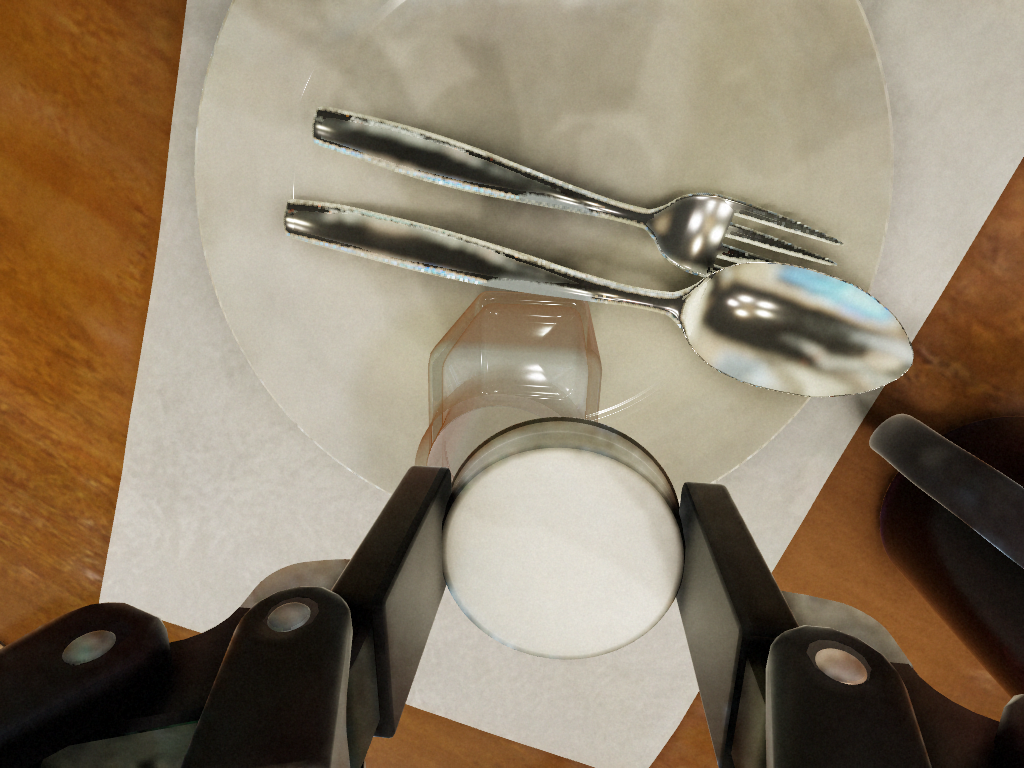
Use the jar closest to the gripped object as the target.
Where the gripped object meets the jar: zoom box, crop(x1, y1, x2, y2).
crop(350, 258, 860, 768)
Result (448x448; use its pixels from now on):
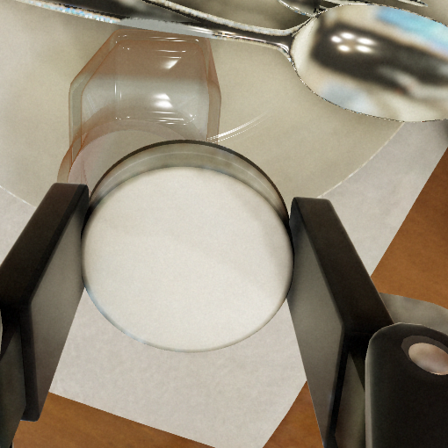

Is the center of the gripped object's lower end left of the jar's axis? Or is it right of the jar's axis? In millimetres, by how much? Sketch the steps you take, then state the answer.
Leading end at (185, 234), jar at (133, 193)
Gap along the axis ≈ 12.9 mm
Pushed straight on, it lands at (185, 205)
Its miss has a component of 53.1 px right
Scale that way ≈ 4.22 px/mm
Offset = 53.1 / 4.22 = 12.6 mm
Answer: 12.6 mm right

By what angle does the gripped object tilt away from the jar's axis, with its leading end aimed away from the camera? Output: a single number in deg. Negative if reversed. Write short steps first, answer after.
If it were straight, the gripped object would be seen about 32° from end-on
It's seen about 30° from end-on
Its rear end leans 32 - 30 = 2° towards the camera, so its leading end points away from the camera
Answer: 2

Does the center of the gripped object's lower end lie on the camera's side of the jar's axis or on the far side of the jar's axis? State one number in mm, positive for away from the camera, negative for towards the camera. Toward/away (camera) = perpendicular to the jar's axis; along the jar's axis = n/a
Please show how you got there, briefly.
Leading end at (185, 234), jar at (133, 193)
Gap along the axis ≈ 12.9 mm
Pushed straight on, it lands at (185, 205)
Its miss has a component of 4.7 px away from the camera
Scale that way ≈ 3.76 px/mm
Offset = 4.7 / 3.76 = 1.3 mm
Answer: 1.3
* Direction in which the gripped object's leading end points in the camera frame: [0.09, -0.29, 0.95]
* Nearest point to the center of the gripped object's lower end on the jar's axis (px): (127, 221)
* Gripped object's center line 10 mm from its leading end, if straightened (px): (184, 262)
